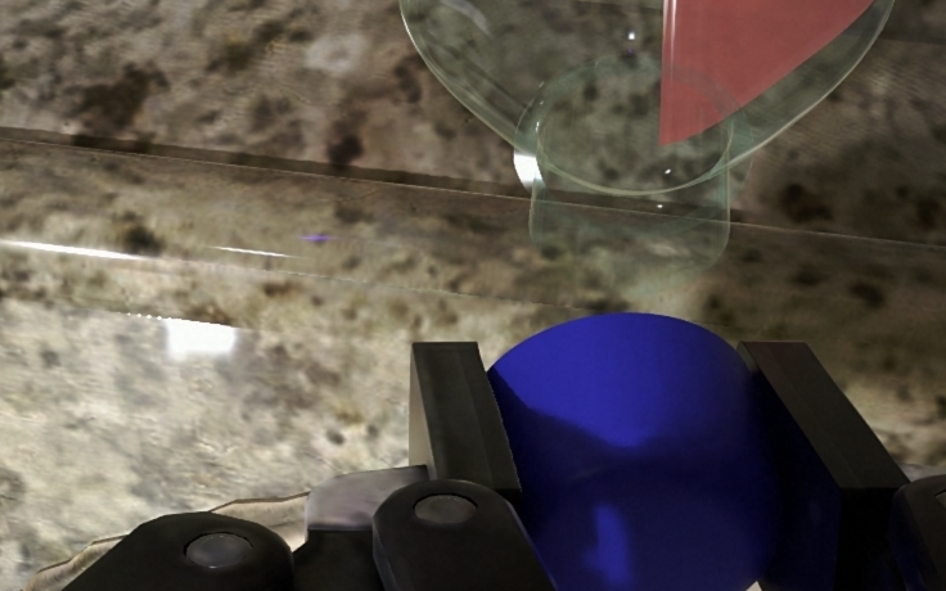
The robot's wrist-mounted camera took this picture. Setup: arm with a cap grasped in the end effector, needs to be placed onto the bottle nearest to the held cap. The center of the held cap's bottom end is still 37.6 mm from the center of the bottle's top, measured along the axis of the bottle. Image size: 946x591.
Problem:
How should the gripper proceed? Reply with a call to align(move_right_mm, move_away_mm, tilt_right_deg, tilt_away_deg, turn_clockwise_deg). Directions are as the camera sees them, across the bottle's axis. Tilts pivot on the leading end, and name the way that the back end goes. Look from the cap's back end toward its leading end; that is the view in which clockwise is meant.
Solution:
align(1.1, 9.0, -10, 4, 0)
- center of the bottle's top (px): (628, 228)
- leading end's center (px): (608, 414)
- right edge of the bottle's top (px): (730, 232)
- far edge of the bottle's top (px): (624, 295)
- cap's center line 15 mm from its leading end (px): (629, 523)
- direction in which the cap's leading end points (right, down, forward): [-0.03, -0.69, 0.72]
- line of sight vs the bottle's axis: 45°
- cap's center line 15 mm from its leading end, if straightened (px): (602, 530)
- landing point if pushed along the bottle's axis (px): (622, 176)
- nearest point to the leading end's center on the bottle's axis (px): (616, 464)
